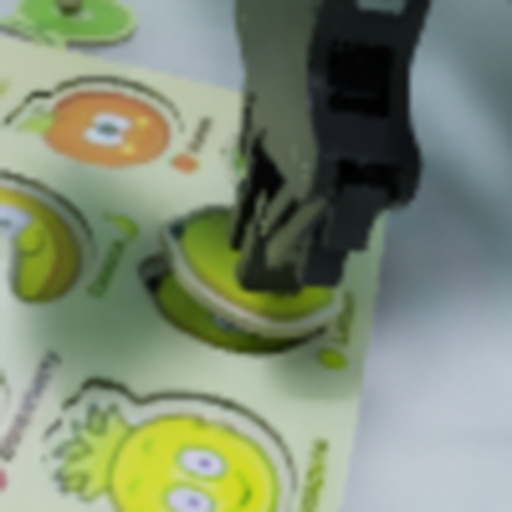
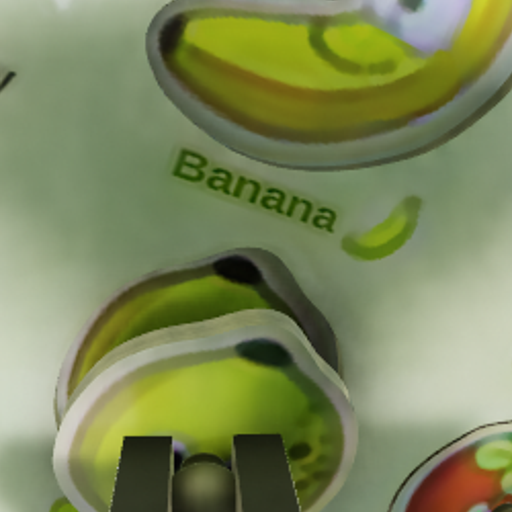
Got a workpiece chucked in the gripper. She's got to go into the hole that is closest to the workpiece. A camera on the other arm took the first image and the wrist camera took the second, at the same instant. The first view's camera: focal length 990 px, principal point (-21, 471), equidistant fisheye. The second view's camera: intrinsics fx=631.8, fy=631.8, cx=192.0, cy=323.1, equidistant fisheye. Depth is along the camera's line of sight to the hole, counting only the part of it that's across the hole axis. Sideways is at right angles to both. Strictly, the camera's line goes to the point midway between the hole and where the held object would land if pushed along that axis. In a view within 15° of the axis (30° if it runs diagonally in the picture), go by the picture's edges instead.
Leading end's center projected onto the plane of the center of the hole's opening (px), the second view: (201, 421)
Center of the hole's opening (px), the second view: (201, 406)
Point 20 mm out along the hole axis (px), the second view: (210, 481)
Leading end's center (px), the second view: (204, 449)
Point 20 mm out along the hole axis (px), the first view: (248, 241)
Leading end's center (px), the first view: (250, 272)
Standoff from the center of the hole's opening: 8.1 mm
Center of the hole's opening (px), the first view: (234, 292)

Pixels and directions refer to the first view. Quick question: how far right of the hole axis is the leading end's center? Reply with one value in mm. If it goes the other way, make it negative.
3.1

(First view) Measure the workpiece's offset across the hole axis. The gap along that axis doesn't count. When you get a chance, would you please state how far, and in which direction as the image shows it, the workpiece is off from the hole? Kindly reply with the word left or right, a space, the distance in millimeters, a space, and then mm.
right 3.1 mm
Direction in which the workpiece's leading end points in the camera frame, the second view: [-0.01, -0.58, 0.81]
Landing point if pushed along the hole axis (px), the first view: (245, 292)

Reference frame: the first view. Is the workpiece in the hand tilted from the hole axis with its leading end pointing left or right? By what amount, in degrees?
10 degrees left
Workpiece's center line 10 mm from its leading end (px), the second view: (205, 496)
